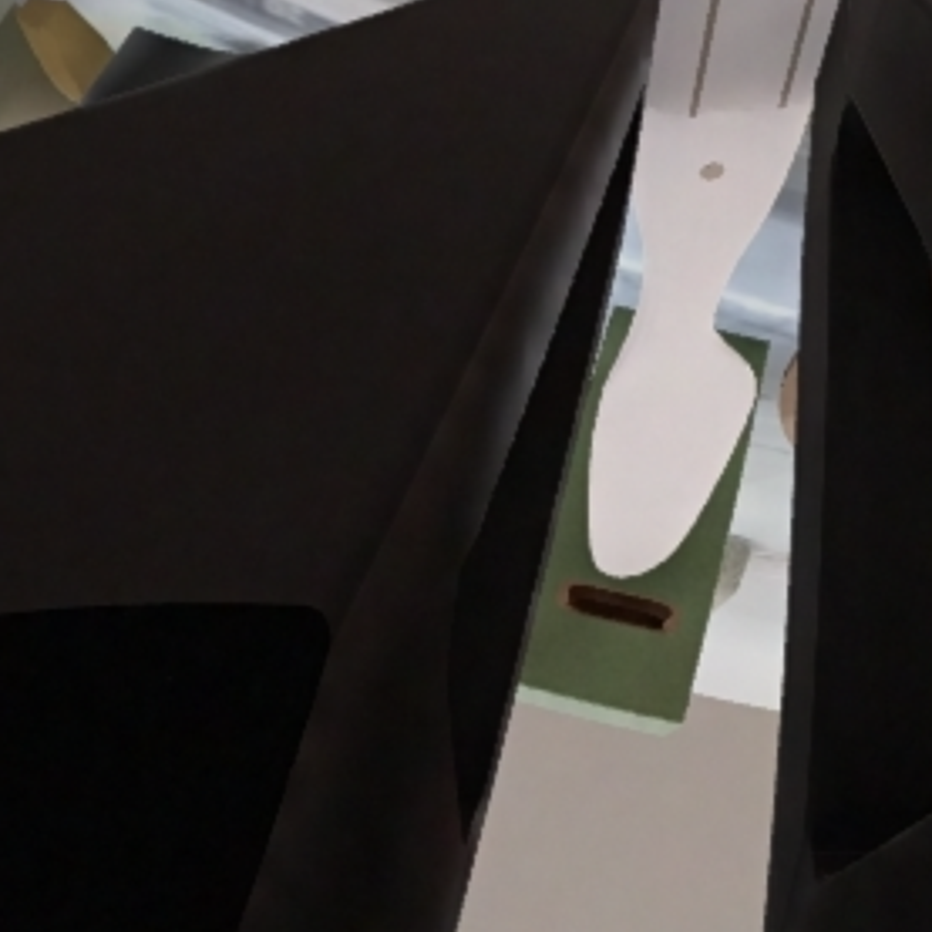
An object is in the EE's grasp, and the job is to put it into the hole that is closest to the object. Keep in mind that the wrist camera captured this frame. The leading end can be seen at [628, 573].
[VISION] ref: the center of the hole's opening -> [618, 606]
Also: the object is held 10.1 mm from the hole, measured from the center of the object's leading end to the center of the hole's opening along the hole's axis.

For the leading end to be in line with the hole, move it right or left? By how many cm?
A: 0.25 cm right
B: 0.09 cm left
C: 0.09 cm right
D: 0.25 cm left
B
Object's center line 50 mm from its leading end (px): [662, 454]
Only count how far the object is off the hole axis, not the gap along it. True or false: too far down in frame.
False
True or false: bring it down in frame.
True
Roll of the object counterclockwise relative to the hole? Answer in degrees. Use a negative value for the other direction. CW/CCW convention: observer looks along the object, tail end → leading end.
25
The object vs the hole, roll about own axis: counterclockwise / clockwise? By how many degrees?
Counterclockwise, 25°
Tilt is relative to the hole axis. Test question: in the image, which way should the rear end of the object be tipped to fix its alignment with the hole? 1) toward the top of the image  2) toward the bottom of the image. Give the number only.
2
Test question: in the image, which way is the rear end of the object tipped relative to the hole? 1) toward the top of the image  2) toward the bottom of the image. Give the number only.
1
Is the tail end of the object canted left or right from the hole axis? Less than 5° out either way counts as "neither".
neither
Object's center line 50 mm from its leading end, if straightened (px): [659, 494]
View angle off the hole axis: 11°
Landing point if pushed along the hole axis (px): [624, 584]
